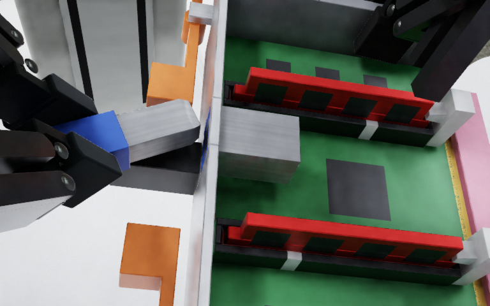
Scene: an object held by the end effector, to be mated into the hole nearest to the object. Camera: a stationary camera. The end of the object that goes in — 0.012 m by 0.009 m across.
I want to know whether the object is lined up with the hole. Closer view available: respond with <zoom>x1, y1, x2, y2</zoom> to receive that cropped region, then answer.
<zoom>40, 20, 230, 210</zoom>
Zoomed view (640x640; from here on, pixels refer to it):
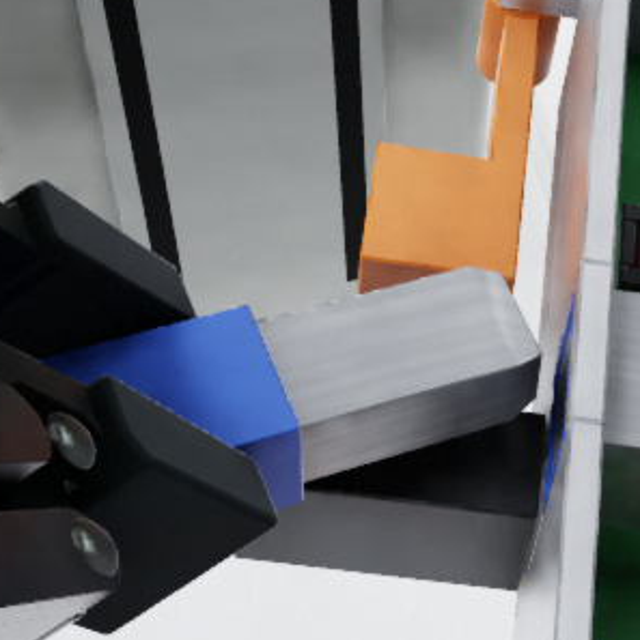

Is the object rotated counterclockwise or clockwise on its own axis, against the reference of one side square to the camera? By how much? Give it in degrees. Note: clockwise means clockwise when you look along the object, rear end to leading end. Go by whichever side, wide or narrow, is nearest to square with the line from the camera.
34 deg counterclockwise

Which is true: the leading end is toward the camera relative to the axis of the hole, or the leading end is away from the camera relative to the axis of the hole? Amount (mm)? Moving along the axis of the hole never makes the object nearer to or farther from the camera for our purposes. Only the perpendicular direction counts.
Can't tell exactly from this view: probably between 2 mm toward and 8 mm away. I'd look again from closer, or from another side.

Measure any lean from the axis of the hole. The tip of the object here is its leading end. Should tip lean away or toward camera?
toward

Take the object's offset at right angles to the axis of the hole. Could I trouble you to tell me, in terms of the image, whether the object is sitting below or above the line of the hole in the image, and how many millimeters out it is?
Above, 6 mm

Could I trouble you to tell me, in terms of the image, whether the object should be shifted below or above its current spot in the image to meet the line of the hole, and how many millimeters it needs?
Below, 6 mm

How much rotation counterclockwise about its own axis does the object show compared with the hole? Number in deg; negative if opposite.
1

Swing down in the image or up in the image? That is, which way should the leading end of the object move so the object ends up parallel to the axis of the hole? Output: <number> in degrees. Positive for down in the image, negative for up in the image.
23

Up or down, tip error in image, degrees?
Up 23°

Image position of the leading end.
[519, 334]

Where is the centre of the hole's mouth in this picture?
[559, 401]

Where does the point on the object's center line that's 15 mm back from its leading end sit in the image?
[363, 379]

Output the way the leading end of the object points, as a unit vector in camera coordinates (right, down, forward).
[0.89, -0.28, 0.35]

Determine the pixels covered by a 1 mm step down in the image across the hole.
11.0

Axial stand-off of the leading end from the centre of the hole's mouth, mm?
4 mm

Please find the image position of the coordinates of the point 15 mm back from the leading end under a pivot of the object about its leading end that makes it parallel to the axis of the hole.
[355, 310]

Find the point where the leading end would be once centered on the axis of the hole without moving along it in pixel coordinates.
[513, 395]

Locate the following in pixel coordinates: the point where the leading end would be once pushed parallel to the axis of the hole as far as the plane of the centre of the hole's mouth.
[565, 341]

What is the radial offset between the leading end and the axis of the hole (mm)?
6
